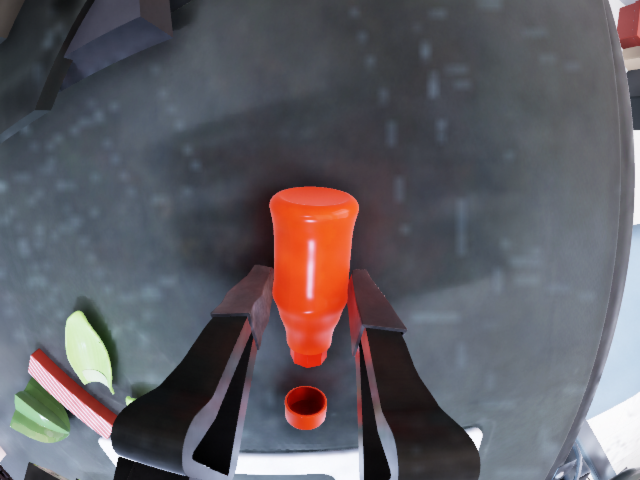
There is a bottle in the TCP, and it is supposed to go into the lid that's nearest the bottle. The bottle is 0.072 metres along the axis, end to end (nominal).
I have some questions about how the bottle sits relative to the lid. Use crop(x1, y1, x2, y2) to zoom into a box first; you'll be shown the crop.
crop(230, 250, 430, 450)
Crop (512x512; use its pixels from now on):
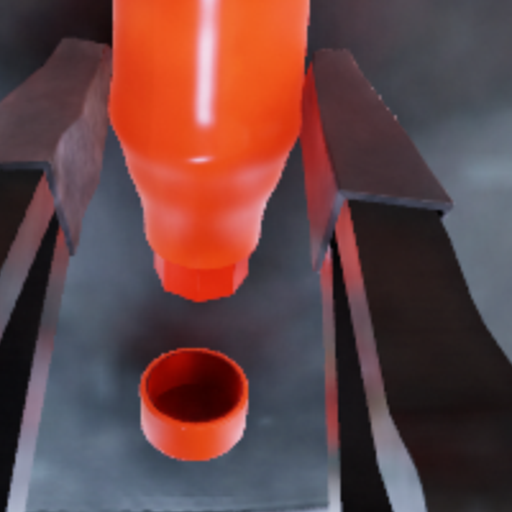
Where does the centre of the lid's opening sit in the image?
[194, 385]
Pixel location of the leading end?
[201, 270]
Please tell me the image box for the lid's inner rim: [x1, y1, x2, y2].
[148, 352, 240, 421]
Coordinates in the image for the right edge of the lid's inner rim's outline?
[241, 387]
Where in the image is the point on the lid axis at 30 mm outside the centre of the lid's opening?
[199, 273]
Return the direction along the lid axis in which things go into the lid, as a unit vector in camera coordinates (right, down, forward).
[-0.05, 0.92, 0.39]
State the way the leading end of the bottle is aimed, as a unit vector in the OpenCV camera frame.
[-0.05, 0.92, 0.39]
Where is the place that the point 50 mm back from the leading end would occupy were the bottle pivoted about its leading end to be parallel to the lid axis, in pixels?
[213, 8]
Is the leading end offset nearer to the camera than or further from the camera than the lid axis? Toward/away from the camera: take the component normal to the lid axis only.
Further
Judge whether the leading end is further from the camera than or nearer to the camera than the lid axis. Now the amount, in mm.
Further, 4.9 mm
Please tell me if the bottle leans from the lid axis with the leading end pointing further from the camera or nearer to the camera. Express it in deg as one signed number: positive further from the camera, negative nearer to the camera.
0
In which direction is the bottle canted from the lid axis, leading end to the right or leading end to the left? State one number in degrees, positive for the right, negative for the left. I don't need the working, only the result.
0
